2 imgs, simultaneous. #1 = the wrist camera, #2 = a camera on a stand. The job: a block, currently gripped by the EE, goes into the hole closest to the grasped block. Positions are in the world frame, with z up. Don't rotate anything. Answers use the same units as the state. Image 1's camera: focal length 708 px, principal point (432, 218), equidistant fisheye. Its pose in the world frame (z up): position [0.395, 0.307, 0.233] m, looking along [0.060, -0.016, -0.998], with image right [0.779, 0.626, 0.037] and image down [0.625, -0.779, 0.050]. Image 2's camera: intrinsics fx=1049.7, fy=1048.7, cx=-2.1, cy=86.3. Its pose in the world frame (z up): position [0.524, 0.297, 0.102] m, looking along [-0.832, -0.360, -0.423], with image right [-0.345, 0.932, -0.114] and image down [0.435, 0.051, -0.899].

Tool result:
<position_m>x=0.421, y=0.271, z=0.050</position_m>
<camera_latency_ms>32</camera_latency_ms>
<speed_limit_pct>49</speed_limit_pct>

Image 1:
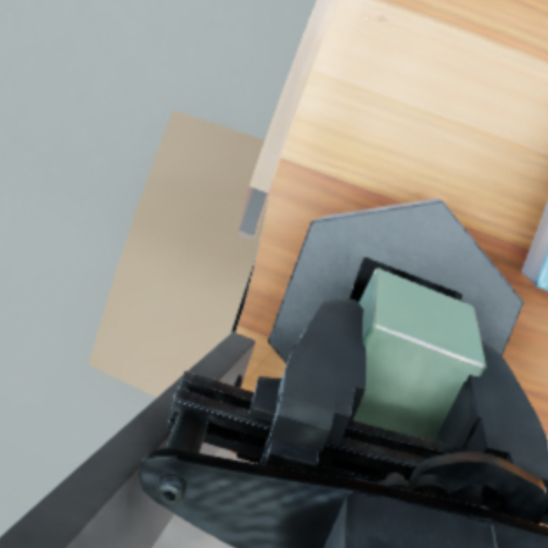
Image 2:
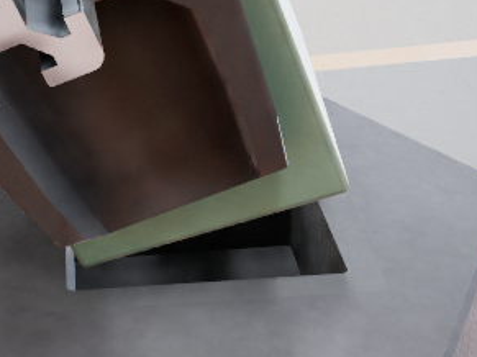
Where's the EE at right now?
x=0.421, y=0.271, z=0.050
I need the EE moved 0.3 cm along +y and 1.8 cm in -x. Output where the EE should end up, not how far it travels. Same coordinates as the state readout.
x=0.403, y=0.274, z=0.050
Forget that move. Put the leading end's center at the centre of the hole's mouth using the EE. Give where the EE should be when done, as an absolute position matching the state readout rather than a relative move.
x=0.419, y=0.269, z=0.041
